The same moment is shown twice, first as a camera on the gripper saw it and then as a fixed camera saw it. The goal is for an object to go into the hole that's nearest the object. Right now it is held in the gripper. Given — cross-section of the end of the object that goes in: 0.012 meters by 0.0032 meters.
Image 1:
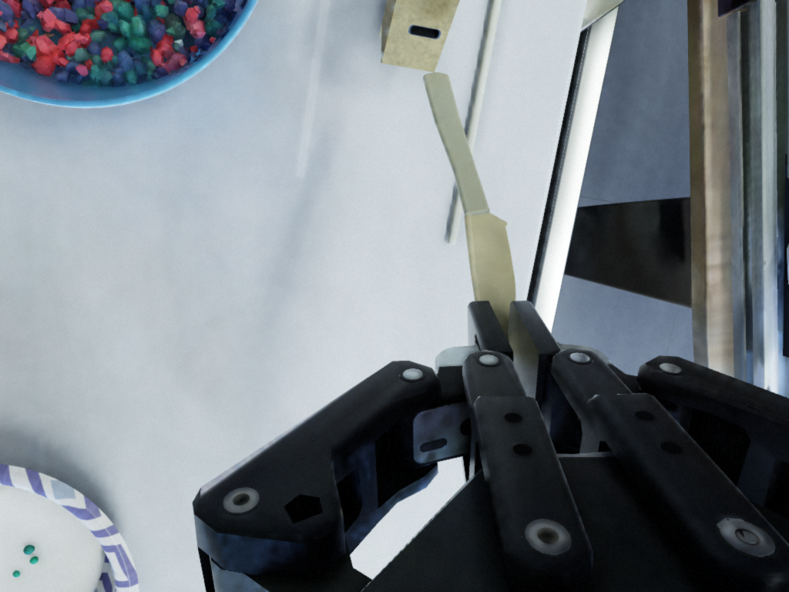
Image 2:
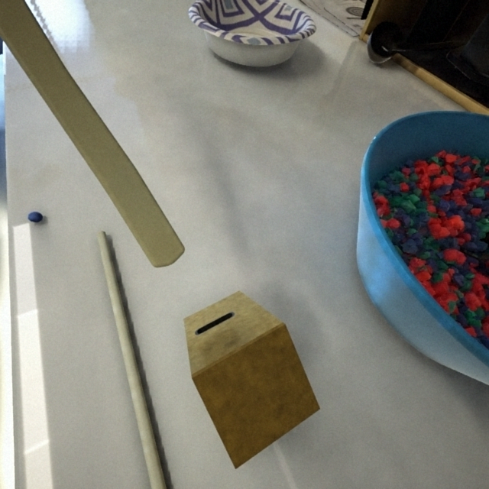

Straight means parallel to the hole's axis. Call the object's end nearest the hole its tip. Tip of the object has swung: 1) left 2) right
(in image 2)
2
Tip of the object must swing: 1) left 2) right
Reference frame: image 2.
1
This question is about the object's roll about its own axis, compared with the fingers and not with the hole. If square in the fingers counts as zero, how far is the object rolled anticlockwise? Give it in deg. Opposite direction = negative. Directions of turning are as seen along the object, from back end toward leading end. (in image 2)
-4
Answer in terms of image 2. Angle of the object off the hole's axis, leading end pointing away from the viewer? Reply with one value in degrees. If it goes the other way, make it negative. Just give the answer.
9
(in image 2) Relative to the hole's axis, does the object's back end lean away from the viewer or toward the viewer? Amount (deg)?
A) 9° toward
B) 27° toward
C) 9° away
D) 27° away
A
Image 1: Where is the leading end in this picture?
x=434, y=74
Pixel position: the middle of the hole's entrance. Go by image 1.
x=424, y=32
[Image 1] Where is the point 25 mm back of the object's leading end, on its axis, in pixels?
x=443, y=111
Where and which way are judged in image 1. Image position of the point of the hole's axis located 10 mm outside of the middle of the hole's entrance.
x=424, y=47
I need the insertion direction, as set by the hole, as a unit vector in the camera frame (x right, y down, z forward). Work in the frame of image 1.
[0.01, -0.91, 0.41]
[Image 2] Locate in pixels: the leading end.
x=173, y=263
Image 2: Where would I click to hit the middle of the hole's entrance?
x=215, y=323
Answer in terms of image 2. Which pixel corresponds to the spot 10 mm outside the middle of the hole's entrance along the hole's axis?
x=203, y=297
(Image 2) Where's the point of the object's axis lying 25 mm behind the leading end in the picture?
x=133, y=194
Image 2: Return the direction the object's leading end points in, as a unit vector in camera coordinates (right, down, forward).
[0.41, 0.87, 0.30]
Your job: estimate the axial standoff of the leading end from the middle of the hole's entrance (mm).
25 mm
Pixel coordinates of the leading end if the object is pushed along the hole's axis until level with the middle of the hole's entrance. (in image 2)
x=203, y=329
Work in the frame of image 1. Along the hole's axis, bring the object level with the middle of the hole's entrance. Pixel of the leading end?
x=433, y=33
